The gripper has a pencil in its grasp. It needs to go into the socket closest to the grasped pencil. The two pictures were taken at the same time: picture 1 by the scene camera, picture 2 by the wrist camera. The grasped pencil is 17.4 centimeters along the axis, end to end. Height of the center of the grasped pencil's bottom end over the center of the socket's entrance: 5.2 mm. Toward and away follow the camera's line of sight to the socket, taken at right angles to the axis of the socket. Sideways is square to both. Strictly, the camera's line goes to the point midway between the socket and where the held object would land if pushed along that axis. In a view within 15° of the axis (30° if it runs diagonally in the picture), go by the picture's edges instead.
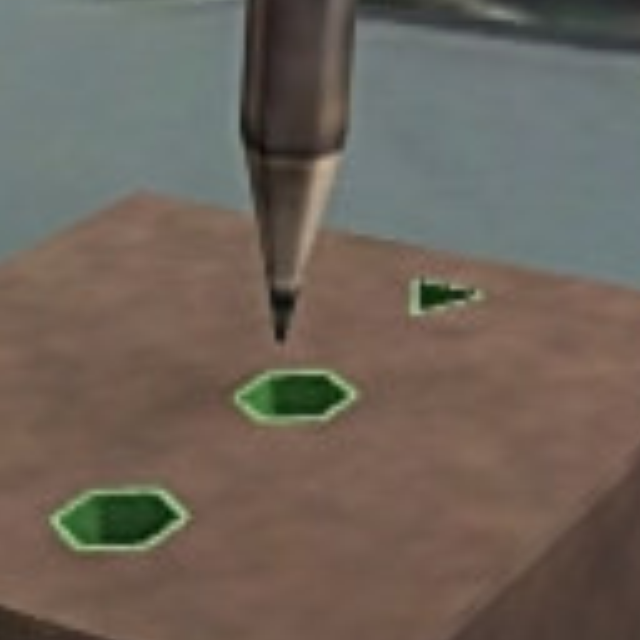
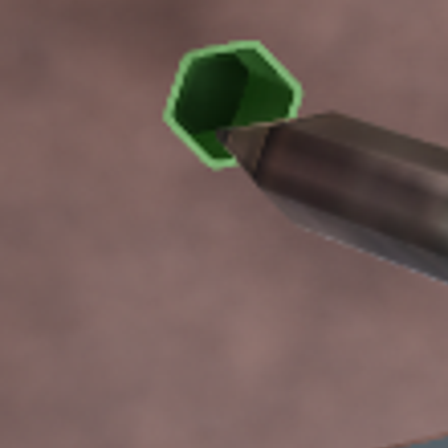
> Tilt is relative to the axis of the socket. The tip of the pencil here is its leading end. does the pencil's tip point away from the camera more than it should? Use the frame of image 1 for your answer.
no
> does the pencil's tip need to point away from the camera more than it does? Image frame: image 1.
yes
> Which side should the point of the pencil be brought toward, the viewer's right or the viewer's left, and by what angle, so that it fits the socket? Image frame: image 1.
The viewer's right, 6°
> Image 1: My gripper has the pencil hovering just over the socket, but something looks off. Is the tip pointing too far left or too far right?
Too far left.
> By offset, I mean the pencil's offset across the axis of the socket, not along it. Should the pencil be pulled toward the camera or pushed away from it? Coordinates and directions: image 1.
pushed
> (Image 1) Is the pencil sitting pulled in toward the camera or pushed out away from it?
Pulled in toward the camera, 2.4 mm.
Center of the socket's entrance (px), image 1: (294, 396)
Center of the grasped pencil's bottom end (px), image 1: (280, 341)
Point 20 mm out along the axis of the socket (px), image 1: (281, 125)
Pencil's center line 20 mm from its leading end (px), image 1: (298, 56)
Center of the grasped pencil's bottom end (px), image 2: (218, 133)
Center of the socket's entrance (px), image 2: (234, 104)
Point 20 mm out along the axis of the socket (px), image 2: (320, 146)
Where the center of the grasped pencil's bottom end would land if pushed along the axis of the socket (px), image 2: (197, 123)
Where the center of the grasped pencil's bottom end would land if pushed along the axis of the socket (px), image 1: (283, 411)
